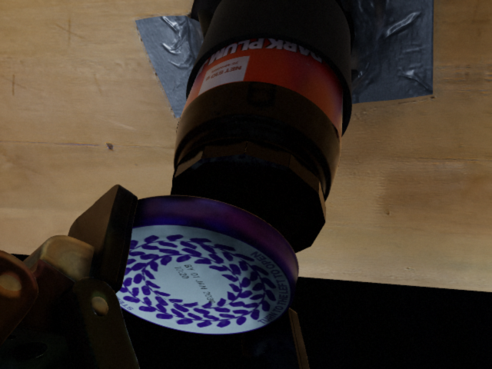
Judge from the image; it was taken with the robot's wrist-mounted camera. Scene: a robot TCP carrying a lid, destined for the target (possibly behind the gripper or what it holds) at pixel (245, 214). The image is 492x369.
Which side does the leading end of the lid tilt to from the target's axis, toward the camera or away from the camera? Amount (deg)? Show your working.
If it were straight, the lid would be seen about 56° from end-on
It's seen about 57° from end-on
Its back end leans 57 - 56 = 1° away from the camera, so its leading end points toward the camera
=> Toward, 1 degree
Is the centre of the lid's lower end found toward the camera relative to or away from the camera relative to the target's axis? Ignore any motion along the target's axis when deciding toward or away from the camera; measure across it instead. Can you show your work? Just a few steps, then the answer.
Leading end at [196, 262], target at [245, 214]
Gap along the axis ≈ 30.3 mm
Pushed straight on, it lands at [214, 196]
Its miss has a component of 10.5 px toward the camera
Scale that way ≈ 1.75 px/mm
Offset = 10.5 / 1.75 = 6.0 mm
=> Toward
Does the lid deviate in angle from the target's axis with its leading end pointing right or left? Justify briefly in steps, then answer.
Leading end at [196, 262]
10 mm back along its center line: [190, 289]
If it were straight, that would be at [189, 288]
The difference has a component of 1.4 px right
At about 3.19 px/mm, that's 1.4 / 3.19 = 0.4 mm
Its back end leans asin(0.4 / 10) = 2° that way, so its leading end points left
=> Left
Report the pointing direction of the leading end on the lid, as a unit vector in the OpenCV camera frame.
[0.11, -0.72, 0.68]
